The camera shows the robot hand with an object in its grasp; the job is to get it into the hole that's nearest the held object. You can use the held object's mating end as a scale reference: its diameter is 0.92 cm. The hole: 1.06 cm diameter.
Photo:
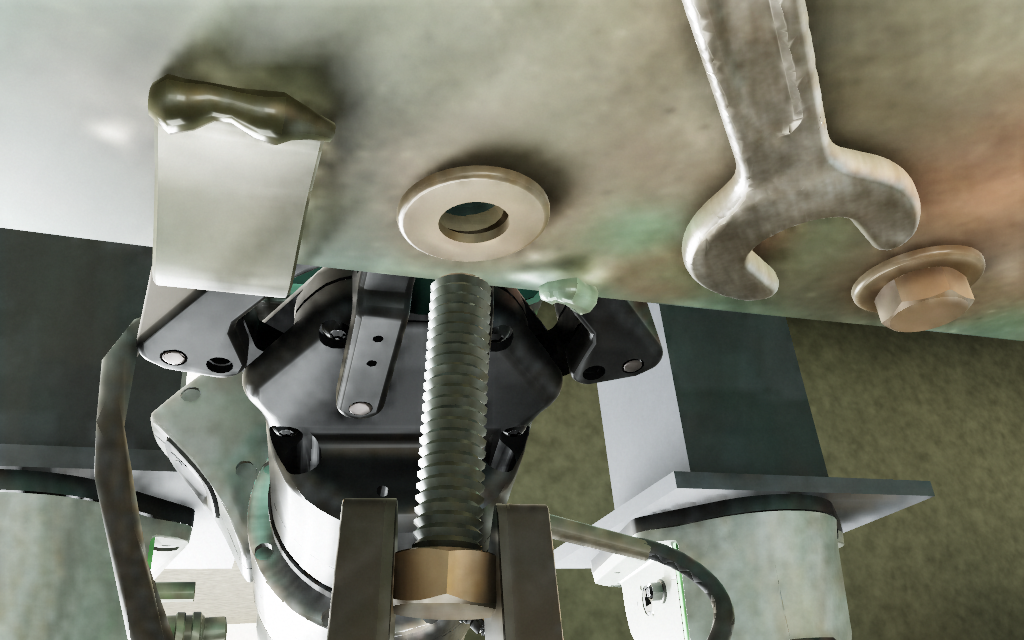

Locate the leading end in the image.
(461, 285)
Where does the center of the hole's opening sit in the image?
(474, 222)
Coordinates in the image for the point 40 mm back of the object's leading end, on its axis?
(446, 558)
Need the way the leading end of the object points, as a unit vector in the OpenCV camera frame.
[0.02, -0.89, 0.46]
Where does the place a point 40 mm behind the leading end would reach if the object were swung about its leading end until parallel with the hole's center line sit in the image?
(477, 556)
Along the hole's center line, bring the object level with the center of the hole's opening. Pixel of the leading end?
(457, 222)
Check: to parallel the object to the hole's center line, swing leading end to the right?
No
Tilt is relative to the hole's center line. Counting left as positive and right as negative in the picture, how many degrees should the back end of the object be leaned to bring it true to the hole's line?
-5.6°
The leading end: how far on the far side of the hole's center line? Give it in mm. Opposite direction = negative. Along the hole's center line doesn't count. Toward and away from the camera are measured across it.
-0.5
